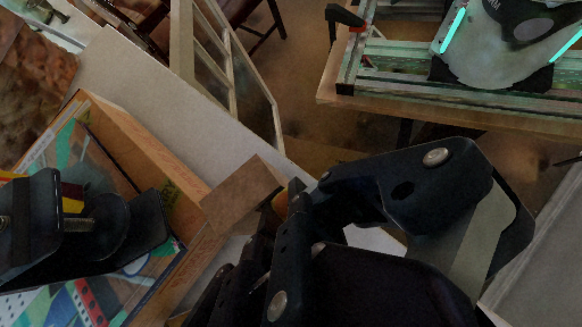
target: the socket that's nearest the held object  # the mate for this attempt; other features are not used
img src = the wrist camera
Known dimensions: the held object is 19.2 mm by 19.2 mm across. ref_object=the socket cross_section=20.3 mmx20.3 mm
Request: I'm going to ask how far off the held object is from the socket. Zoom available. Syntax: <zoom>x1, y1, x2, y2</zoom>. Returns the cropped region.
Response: <zoom>230, 140, 350, 260</zoom>
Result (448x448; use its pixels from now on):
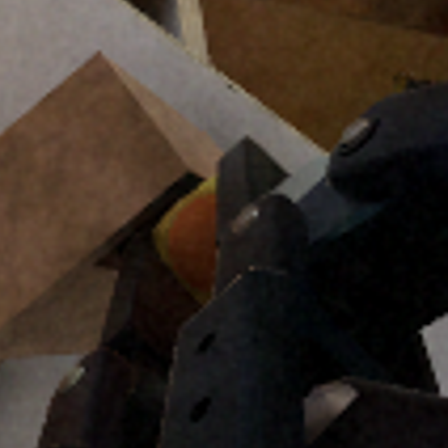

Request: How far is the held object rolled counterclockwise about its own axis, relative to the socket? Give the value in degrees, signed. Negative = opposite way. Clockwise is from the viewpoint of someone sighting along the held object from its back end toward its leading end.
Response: -1

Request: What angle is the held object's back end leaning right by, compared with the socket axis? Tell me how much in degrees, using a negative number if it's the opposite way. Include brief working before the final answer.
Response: Leading end at (193, 202)
10 mm back along its center line: (227, 245)
If it were straight, that would be at (225, 245)
The difference has a component of 1.7 px right
At about 5.64 px/mm, that's 1.7 / 5.64 = 0.3 mm
Its back end leans asin(0.3 / 10) = 2° that way, so its leading end points left
Answer: 2

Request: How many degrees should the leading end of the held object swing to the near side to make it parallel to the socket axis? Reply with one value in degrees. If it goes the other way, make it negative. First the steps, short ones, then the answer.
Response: If it were straight, the held object would be seen about 73° from end-on
It's seen about 80° from end-on
Its back end leans 80 - 73 = 7° to the far side, so its leading end points to the near side
Answer: -7
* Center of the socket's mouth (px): (154, 236)
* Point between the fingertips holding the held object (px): (229, 230)
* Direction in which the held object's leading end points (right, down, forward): [-0.62, -0.74, 0.26]
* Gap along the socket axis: 1.7 mm
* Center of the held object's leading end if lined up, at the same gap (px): (158, 242)
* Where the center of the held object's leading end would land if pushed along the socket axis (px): (188, 195)
